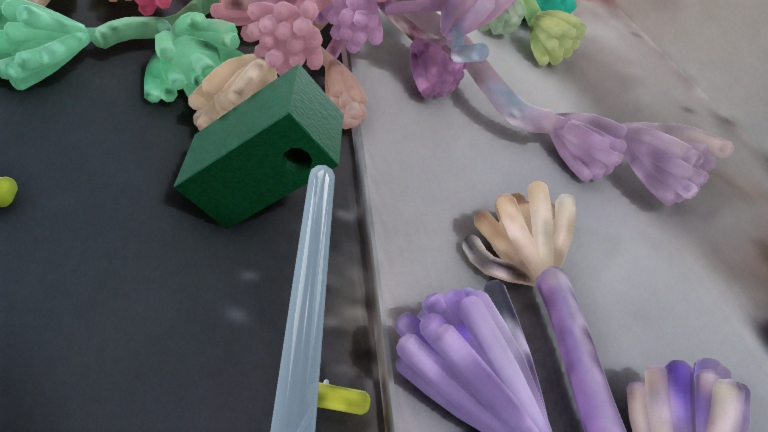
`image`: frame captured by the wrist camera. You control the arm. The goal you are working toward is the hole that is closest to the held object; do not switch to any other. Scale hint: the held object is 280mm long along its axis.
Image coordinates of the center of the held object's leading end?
(322, 171)
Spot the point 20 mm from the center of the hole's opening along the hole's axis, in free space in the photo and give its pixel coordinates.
(288, 210)
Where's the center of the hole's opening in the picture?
(297, 160)
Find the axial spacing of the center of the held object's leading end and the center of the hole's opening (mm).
1.6 mm
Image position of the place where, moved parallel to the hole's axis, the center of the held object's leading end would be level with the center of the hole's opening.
(322, 168)
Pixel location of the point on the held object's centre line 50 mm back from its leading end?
(308, 296)
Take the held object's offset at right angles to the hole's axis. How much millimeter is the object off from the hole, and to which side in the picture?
7.2 mm to the right
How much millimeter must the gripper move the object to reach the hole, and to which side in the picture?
7.2 mm to the left
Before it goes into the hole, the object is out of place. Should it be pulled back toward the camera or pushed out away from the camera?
Pulled back
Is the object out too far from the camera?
Yes
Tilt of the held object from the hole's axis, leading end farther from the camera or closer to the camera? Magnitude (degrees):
farther, 9.1°
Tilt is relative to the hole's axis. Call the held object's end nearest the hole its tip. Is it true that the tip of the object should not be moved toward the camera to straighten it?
No
